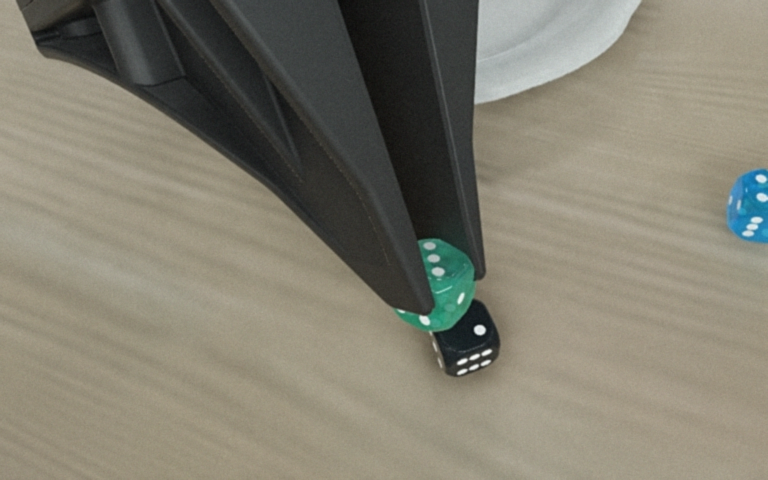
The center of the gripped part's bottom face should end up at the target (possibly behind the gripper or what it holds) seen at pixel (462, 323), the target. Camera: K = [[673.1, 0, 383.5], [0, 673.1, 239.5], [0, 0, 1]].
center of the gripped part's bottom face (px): (430, 309)
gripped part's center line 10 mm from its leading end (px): (432, 273)
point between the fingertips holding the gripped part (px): (434, 293)
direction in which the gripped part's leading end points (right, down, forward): [0.00, 0.80, 0.60]
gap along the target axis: 1.10 cm
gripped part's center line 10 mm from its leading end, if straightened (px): (428, 286)
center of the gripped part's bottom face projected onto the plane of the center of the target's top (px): (432, 332)
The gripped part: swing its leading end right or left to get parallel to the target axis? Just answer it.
right
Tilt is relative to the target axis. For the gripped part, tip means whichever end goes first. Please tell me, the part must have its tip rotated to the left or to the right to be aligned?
To the right.
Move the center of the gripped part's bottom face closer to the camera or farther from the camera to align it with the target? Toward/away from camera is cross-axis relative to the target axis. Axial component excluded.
farther
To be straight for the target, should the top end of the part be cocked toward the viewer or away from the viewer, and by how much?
Toward the viewer, 20°
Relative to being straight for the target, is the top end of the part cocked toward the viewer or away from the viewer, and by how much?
Away from the viewer, 20°
